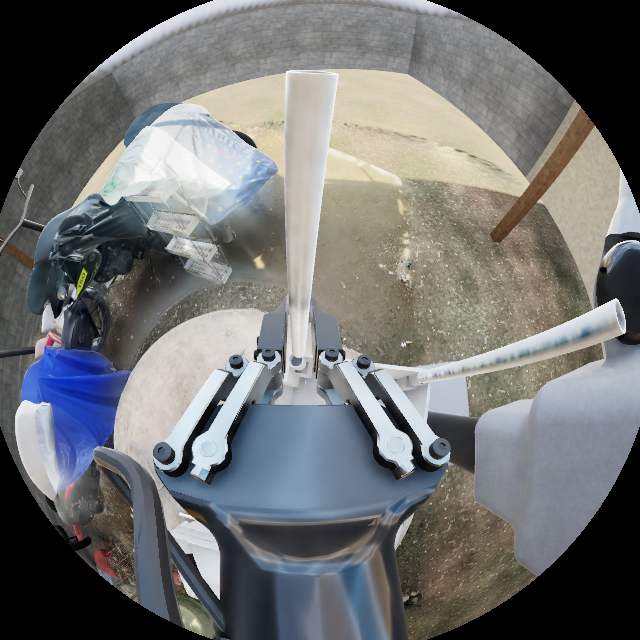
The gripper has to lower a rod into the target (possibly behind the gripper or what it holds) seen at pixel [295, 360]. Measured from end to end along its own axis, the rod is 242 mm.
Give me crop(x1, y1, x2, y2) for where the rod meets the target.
crop(250, 290, 350, 390)
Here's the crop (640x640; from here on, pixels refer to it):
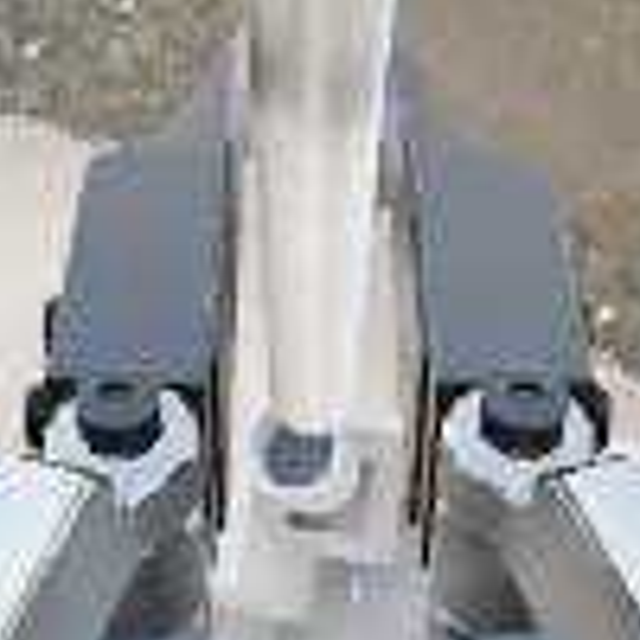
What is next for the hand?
Swing the rod's back end 7° left and 8° toward the bottom of the picture, pivoting on its leading end. Shift the rod 4.2 mm left and 8.0 mm toward the bottom of the picture. Then push it straight in.
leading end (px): [310, 395]
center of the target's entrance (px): [292, 448]
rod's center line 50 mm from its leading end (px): [311, 291]
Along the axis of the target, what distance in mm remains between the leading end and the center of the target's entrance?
Can't tell exactly from nearly end-on: roughly 0 to 25 mm. A side view would help.
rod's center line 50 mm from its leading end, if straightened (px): [267, 336]
